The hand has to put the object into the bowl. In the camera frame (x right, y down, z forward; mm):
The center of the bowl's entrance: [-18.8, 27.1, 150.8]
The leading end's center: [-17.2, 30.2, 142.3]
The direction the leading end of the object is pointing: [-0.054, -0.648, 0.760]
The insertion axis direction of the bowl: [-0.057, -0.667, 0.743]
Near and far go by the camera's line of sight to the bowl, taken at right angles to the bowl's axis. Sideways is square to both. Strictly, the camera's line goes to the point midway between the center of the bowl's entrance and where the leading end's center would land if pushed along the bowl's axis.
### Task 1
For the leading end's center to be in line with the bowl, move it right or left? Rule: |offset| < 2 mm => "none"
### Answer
none
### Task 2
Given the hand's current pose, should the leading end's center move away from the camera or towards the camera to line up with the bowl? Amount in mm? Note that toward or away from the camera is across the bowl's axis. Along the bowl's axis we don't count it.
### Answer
away, 3.6 mm
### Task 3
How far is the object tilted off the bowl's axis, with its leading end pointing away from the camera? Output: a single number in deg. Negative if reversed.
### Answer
1
